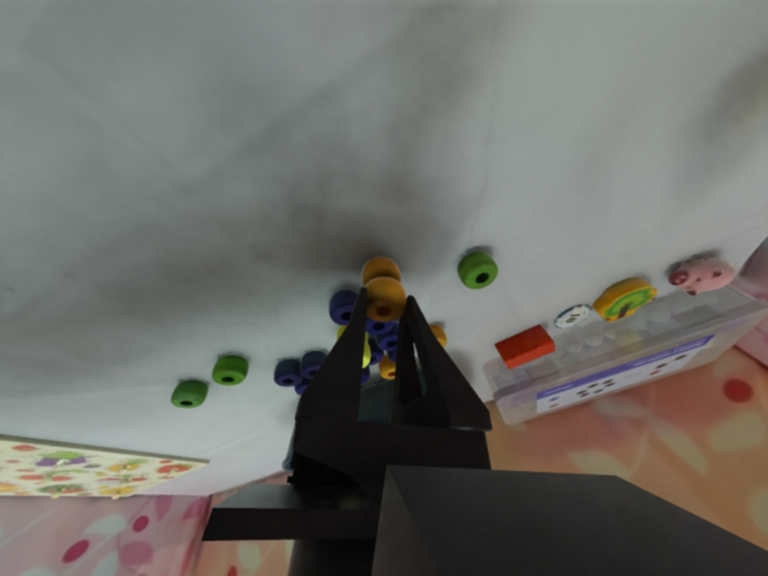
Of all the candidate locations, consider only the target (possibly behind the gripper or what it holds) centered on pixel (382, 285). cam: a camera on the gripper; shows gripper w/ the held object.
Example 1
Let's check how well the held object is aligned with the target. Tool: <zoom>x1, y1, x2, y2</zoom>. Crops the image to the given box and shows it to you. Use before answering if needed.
<zoom>330, 230, 430, 330</zoom>
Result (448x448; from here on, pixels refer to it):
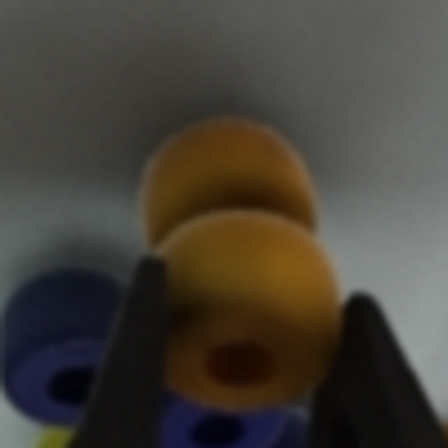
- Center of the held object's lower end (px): [242, 264]
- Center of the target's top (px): [237, 248]
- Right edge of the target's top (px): [314, 230]
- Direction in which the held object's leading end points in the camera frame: [0.01, -0.75, 0.66]
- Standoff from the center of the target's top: 8.3 mm
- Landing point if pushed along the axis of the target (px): [233, 228]
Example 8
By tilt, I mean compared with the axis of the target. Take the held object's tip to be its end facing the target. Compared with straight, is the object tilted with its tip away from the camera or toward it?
It's tilted with its tip toward the camera.
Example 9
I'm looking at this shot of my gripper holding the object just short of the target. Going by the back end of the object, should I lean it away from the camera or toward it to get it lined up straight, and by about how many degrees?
Toward the camera, 4°
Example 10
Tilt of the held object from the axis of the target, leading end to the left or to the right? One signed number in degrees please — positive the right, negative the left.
11
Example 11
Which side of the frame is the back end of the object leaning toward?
Left
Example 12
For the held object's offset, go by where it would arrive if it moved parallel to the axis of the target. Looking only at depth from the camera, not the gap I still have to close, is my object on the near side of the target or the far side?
It's on the near side.
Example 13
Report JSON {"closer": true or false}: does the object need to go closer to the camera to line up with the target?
{"closer": false}
